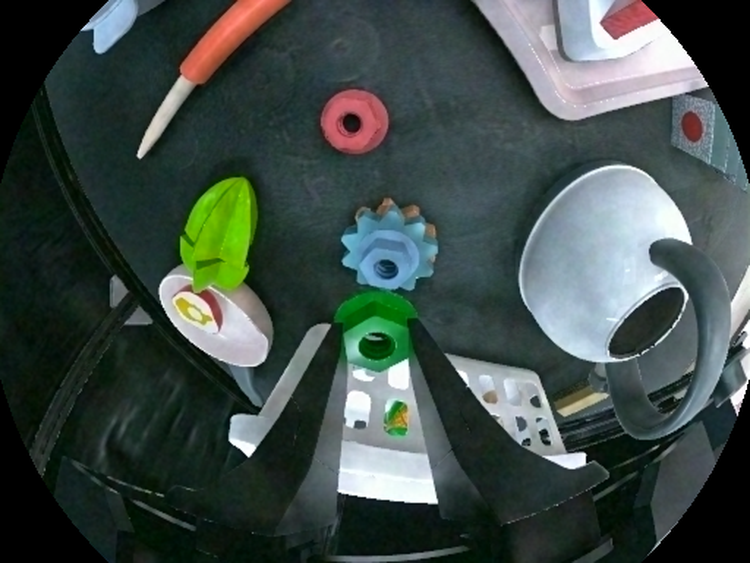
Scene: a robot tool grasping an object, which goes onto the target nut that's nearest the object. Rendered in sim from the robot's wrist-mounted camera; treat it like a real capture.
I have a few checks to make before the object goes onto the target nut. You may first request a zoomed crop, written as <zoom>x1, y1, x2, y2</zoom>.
<zoom>270, 180, 460, 370</zoom>
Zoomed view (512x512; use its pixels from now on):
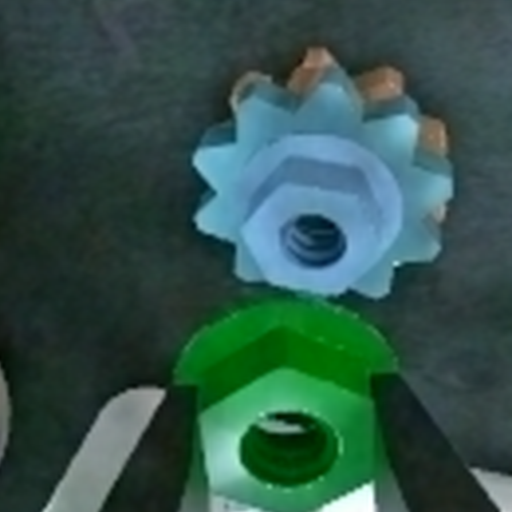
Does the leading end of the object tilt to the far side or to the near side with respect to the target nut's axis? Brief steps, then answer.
Leading end at [286, 397]
10 mm back along its center line: [289, 440]
If it were straight, that would be at [276, 451]
The difference has a component of 11.1 px to the near side
At about 4.25 px/mm, that's 11.1 / 4.25 = 2.6 mm
Its back end leans asin(2.6 / 10) = 15° that way, so its leading end points to the far side
Answer: Far side
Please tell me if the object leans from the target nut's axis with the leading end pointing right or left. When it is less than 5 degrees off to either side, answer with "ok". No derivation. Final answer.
Left
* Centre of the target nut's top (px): [311, 242]
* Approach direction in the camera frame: [0.14, -0.64, 0.76]
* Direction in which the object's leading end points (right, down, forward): [-0.03, -0.44, 0.90]
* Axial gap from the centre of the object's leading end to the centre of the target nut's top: 37.1 mm
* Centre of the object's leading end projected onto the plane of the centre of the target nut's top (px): [313, 244]
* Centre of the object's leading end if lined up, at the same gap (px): [284, 395]
